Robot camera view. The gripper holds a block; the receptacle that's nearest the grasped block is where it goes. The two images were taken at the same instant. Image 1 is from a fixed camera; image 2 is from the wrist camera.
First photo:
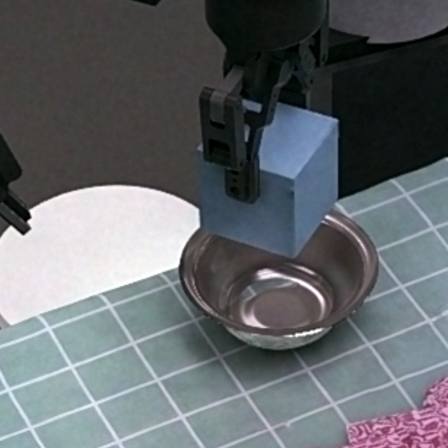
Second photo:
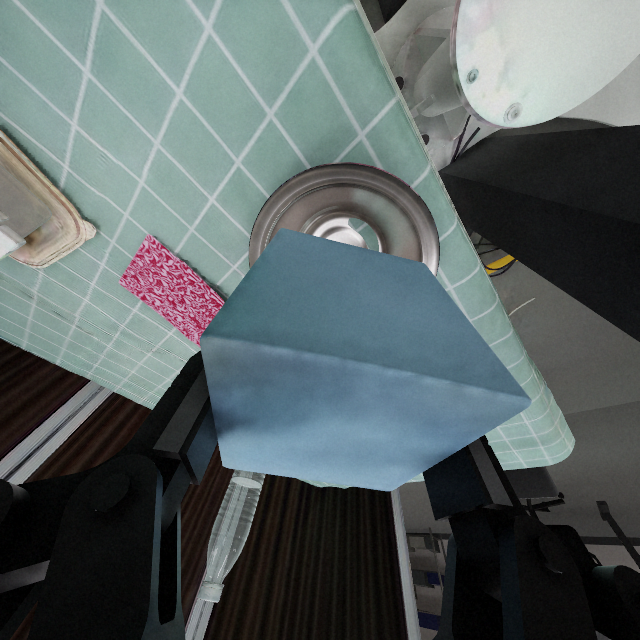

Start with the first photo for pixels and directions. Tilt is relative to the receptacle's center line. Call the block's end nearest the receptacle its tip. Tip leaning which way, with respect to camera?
Toward the camera.
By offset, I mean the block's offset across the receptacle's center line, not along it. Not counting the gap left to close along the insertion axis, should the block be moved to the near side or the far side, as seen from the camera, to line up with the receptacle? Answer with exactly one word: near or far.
near
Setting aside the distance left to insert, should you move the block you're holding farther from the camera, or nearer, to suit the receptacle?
Nearer
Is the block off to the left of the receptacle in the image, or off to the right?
It's off to the left.
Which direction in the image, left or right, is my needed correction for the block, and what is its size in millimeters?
Right, 5 mm
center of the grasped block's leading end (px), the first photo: (269, 214)
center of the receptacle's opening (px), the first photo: (278, 265)
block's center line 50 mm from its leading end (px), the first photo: (268, 156)
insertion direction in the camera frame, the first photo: [0.10, 0.68, 0.72]
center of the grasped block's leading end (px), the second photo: (335, 308)
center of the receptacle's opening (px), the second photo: (339, 277)
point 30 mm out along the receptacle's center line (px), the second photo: (336, 299)
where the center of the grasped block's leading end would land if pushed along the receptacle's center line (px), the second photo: (339, 270)
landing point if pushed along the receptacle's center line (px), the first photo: (270, 264)
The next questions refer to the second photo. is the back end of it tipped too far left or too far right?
right
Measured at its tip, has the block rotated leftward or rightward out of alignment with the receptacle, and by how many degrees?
Leftward, 3°
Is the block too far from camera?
No
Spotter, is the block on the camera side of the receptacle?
Yes
